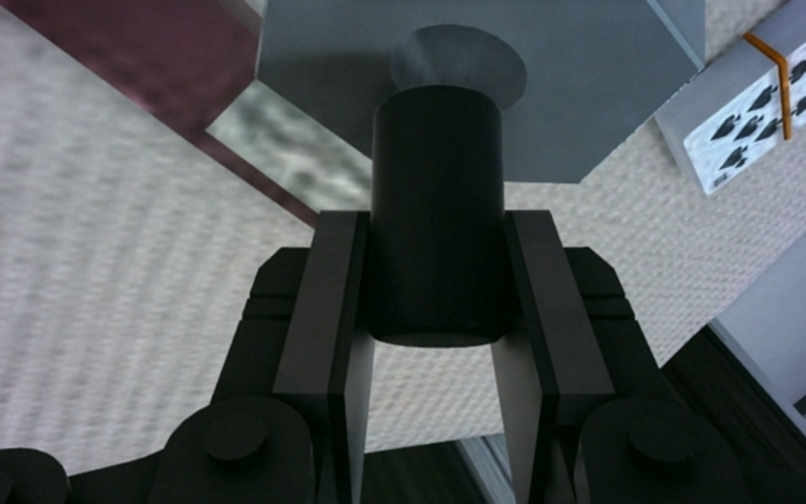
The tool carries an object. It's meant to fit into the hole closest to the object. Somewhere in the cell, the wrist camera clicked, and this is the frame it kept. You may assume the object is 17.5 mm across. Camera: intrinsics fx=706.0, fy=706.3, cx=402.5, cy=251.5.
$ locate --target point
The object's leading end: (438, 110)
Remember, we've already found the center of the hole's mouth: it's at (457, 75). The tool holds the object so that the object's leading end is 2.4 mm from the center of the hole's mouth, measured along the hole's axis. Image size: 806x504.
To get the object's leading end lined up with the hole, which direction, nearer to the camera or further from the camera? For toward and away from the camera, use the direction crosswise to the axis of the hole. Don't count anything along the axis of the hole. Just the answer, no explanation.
nearer
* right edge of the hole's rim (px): (525, 88)
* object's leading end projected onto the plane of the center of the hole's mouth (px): (441, 96)
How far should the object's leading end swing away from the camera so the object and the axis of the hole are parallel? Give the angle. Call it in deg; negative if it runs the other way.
10
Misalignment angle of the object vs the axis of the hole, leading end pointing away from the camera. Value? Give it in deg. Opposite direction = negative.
-10
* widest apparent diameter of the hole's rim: 139 px
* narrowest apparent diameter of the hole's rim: 92 px
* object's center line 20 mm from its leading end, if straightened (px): (412, 238)
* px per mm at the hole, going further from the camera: 5.0
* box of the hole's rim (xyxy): [389, 24, 527, 118]
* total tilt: 14°
